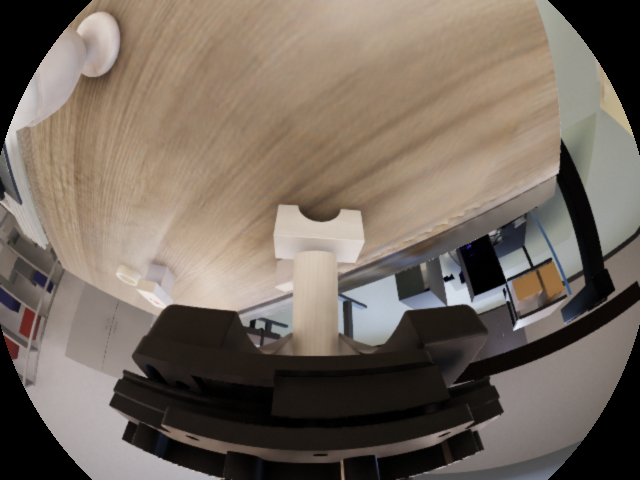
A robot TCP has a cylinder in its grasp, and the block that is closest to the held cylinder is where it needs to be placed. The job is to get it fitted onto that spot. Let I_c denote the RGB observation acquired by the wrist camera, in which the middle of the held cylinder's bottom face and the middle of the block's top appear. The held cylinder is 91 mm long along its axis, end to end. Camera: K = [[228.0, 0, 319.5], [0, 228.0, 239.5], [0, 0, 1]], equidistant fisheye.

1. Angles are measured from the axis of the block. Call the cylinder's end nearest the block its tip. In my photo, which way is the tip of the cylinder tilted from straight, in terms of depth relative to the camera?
Toward the camera
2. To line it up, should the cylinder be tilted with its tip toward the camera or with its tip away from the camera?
Tilt it 16.5° with its tip away from the camera.
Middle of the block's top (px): (317, 250)
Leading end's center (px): (315, 256)
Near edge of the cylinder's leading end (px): (315, 250)
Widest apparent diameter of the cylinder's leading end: 43 px
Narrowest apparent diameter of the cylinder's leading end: 11 px
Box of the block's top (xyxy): [272, 235, 365, 263]
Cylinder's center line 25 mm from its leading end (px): (315, 292)
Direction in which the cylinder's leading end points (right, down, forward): [0.00, -0.94, 0.34]
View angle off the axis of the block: 56.5 degrees
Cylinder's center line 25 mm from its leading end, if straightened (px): (314, 289)
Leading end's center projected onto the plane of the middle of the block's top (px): (315, 250)
